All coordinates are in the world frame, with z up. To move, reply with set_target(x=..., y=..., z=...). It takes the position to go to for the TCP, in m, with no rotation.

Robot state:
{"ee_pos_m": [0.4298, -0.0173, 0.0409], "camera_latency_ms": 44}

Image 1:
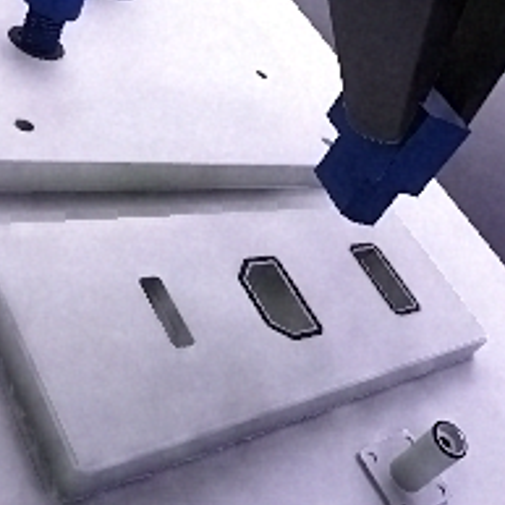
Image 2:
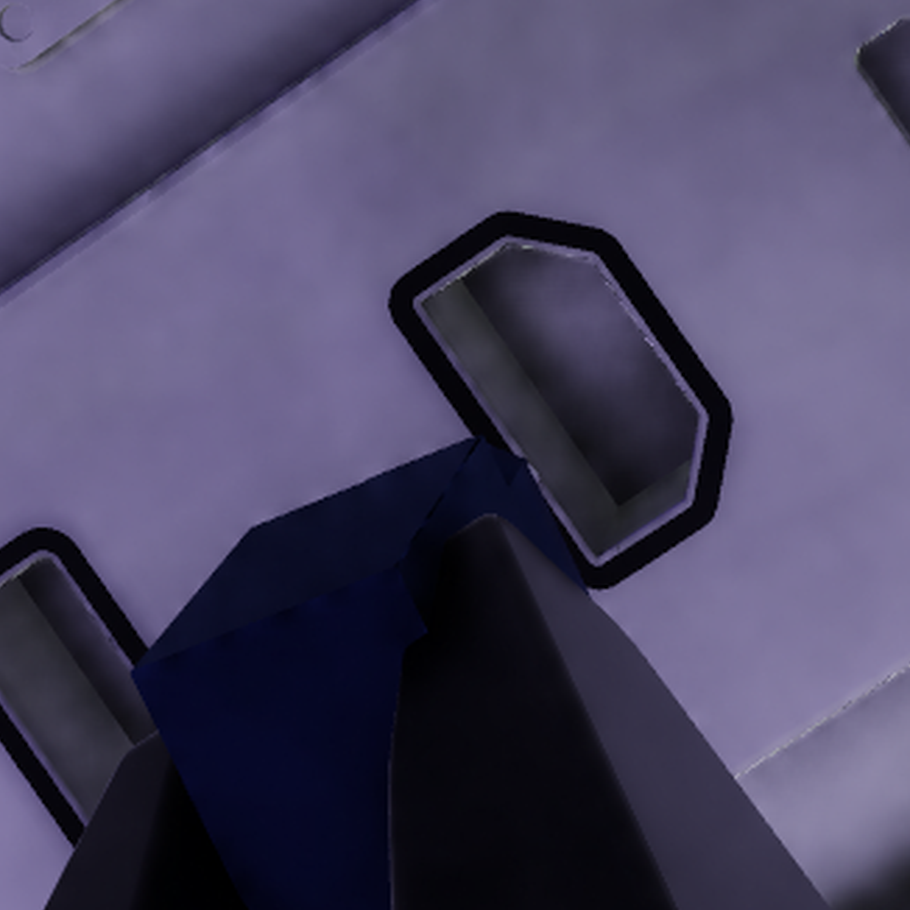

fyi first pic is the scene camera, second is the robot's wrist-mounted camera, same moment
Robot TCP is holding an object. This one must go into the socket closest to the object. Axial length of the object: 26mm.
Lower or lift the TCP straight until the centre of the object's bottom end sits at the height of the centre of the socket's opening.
set_target(x=0.4298, y=-0.0173, z=0.0139)
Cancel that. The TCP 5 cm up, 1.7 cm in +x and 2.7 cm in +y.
set_target(x=0.4468, y=0.0097, z=0.0909)
